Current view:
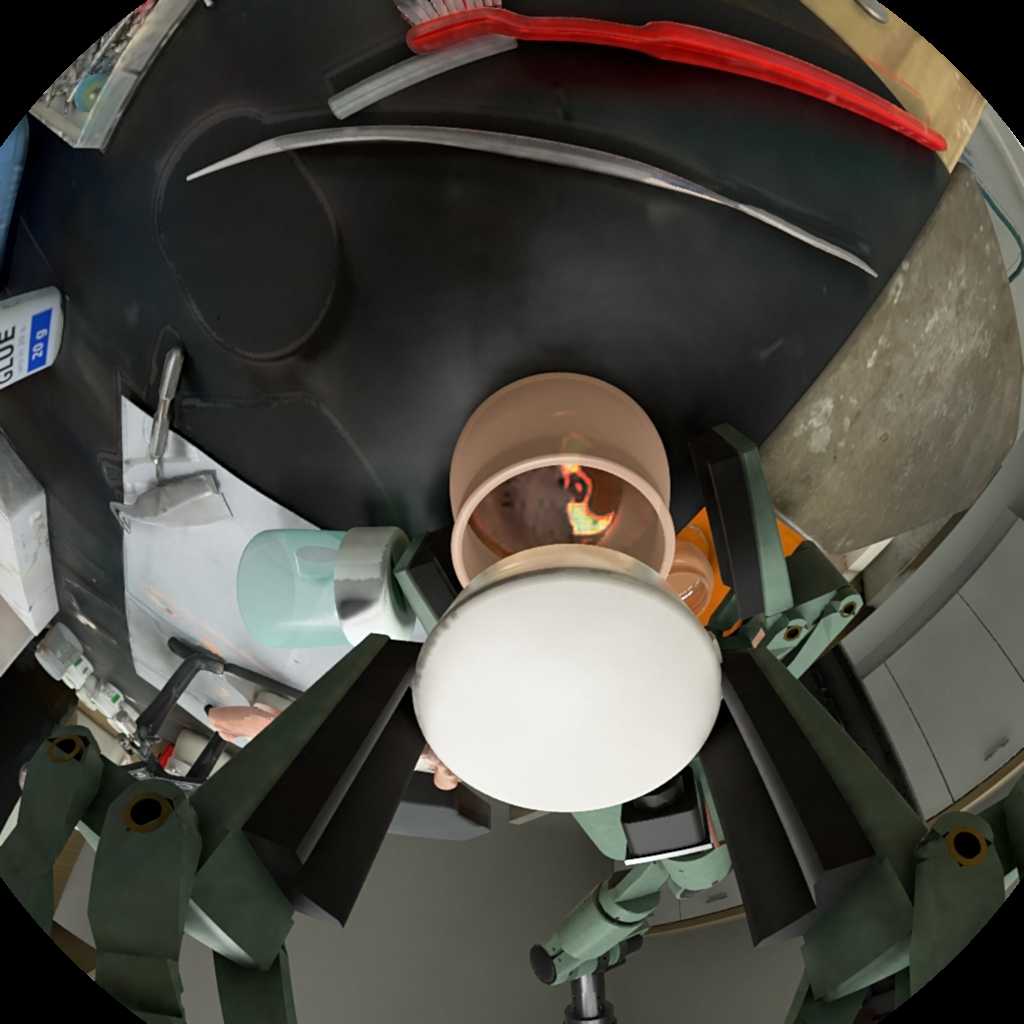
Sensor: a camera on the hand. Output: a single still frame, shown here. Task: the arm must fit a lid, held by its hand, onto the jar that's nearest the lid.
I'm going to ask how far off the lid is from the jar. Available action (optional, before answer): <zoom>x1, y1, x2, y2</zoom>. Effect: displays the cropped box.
<zoom>210, 360, 770, 920</zoom>
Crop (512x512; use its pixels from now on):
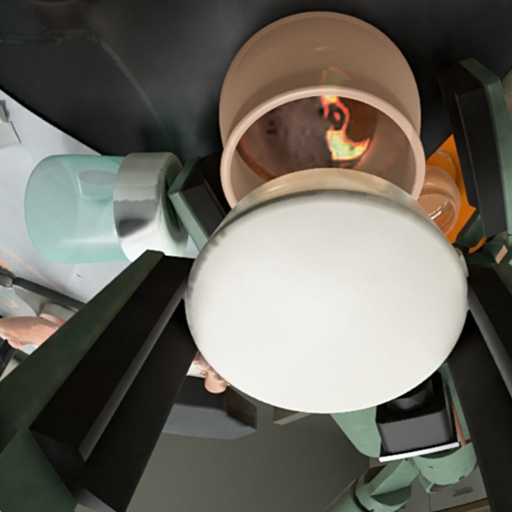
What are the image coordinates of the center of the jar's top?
(323, 182)
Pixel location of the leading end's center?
(326, 280)
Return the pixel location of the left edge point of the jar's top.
(220, 187)
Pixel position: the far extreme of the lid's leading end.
(327, 364)
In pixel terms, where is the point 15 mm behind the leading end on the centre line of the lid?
(326, 320)
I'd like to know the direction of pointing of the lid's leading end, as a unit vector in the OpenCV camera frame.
[0.11, -0.22, 0.97]
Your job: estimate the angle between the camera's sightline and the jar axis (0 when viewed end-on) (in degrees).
37°
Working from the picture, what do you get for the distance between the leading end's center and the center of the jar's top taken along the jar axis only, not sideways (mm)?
16 mm
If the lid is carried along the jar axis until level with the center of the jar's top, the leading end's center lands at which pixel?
(325, 235)
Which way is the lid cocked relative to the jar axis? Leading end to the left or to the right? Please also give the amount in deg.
Right, 1°
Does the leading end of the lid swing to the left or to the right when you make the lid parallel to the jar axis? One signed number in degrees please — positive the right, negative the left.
-1
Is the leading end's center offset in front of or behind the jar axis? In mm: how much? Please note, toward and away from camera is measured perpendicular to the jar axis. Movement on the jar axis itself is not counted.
Behind, 17 mm
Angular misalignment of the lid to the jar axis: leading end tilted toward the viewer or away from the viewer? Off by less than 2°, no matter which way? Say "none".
Away
